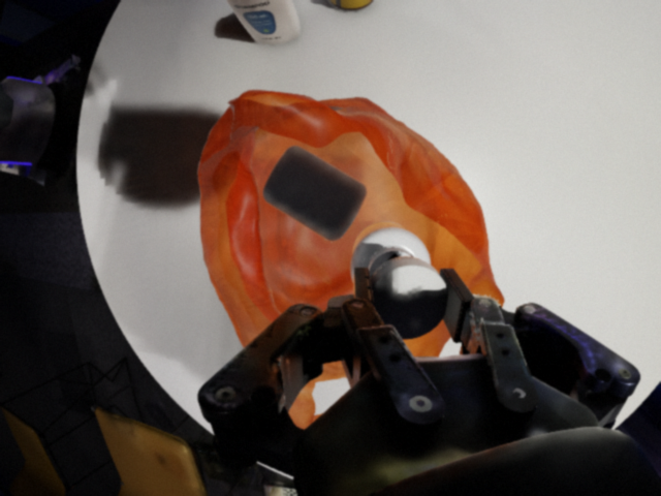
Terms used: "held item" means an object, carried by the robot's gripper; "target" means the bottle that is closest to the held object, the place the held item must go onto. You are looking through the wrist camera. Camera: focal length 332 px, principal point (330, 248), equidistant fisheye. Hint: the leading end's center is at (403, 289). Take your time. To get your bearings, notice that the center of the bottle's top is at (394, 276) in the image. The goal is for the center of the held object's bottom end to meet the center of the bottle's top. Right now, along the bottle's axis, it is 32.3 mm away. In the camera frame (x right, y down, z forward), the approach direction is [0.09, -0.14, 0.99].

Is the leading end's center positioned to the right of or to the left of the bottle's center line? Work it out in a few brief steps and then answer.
Leading end at (403, 289), bottle at (394, 276)
Gap along the axis ≈ 32.3 mm
Pushed straight on, it lands at (397, 275)
Its miss has a component of 2.4 px right
Scale that way ≈ 1.63 px/mm
Offset = 2.4 / 1.63 = 1.5 mm
=> right

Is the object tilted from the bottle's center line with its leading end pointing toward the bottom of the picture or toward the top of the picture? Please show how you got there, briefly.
Leading end at (403, 289)
10 mm back along its center line: (406, 298)
If it were straight, that would be at (405, 295)
The difference has a component of 3.1 px toward the bottom of the picture
At about 1.98 px/mm, that's 3.1 / 1.98 = 1.6 mm
Its back end leans asin(1.6 / 10) = 9° that way, so its leading end points toward the top of the picture
=> up
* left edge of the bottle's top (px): (368, 276)
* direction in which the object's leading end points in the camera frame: [0.04, -0.30, 0.95]
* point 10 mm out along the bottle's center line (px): (396, 280)
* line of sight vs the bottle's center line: 14 degrees
